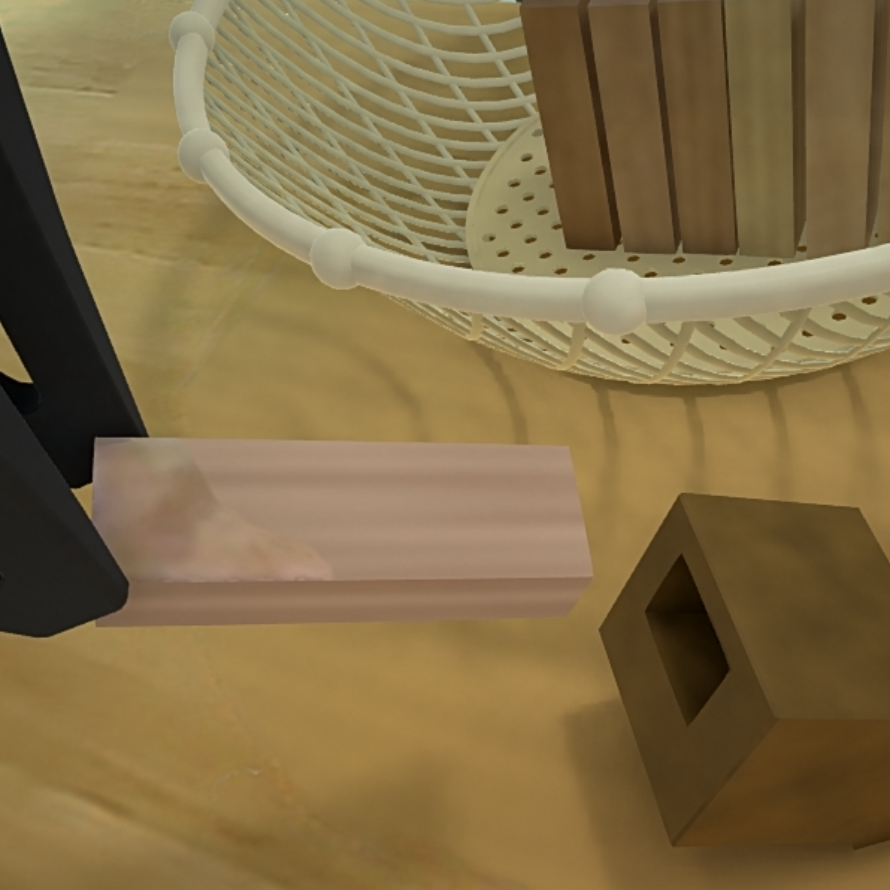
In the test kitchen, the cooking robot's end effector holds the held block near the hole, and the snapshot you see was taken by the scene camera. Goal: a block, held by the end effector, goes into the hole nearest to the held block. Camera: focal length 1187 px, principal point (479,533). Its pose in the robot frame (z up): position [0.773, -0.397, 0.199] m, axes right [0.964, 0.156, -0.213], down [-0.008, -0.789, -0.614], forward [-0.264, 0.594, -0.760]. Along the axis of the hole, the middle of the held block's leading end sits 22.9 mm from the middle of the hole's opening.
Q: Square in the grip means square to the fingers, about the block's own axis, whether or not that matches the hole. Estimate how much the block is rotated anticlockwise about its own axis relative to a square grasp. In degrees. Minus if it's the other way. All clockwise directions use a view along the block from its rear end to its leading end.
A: -8
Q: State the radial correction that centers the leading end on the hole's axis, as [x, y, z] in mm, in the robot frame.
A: [-3.4, -10.2, -11.6]
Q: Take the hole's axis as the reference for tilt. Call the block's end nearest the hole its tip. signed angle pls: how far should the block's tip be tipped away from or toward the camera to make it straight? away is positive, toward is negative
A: +6°
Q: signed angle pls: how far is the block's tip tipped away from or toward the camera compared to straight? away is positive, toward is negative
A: -6°
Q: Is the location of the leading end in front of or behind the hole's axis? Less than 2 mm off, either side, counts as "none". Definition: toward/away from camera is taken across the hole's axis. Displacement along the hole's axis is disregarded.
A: In front
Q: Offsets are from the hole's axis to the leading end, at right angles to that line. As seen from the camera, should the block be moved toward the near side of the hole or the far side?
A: far
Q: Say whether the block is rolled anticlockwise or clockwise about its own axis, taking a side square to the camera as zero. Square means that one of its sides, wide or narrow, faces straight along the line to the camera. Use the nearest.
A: Anticlockwise
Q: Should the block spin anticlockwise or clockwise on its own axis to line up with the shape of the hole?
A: Anticlockwise
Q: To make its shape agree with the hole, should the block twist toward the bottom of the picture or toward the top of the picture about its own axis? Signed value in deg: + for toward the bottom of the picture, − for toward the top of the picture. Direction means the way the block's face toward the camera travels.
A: -14
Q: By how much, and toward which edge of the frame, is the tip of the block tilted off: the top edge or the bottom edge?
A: 4° toward the top edge
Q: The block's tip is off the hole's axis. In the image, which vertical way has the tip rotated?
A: Up
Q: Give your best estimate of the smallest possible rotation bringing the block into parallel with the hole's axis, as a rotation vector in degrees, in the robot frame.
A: [-2, 6, 1]
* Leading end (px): (568,531)
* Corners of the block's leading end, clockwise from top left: (570,445), (596,577), (567,617), (544,491)
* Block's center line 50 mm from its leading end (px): (219,532)
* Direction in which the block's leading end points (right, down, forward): [0.96, 0.00, 0.27]
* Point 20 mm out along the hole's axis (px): (568,634)
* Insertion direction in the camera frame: [0.93, 0.06, 0.36]
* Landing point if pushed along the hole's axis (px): (704,541)
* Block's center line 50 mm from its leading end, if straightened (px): (223,507)
